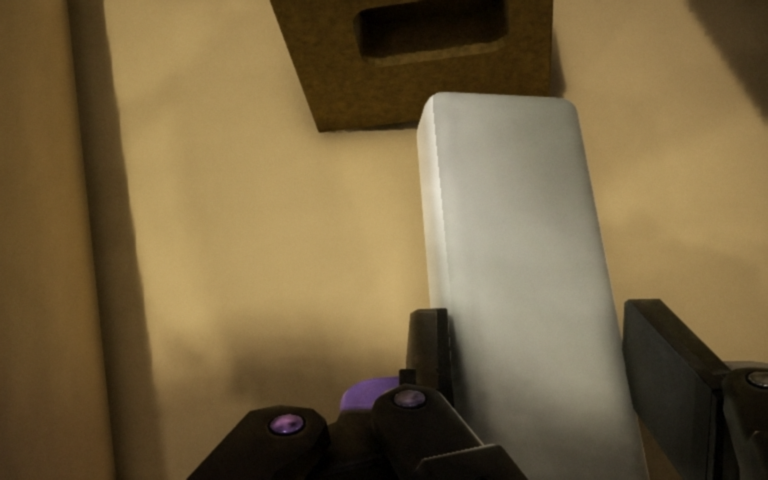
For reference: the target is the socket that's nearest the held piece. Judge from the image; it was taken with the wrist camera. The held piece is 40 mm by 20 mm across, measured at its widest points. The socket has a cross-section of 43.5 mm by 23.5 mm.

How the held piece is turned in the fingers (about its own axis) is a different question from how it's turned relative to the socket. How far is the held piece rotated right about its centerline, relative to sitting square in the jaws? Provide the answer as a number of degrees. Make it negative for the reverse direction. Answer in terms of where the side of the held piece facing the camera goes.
10
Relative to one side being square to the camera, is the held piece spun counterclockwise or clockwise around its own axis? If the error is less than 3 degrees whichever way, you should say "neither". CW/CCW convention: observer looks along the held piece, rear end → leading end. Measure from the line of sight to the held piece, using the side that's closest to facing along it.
clockwise
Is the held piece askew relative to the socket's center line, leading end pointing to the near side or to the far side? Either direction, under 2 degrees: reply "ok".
near side
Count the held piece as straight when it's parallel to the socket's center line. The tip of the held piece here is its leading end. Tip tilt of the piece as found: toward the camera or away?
As found, the tip is tilted 4° toward the camera.
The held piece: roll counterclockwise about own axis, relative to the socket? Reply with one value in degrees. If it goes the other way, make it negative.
-17
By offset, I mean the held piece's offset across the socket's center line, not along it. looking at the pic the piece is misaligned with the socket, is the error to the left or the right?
to the right
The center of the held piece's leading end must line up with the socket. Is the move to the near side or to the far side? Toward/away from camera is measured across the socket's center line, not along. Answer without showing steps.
far side
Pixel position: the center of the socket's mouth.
(432, 31)
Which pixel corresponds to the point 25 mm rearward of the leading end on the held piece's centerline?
(505, 193)
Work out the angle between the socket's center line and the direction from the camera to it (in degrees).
45 degrees
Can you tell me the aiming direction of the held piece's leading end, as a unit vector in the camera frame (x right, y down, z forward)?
[-0.05, -0.89, 0.45]
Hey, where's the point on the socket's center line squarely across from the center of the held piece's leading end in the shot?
(439, 119)
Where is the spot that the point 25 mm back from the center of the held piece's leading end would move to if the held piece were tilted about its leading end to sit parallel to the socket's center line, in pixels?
(504, 190)
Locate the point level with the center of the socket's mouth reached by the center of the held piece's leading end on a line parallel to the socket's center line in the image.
(482, 21)
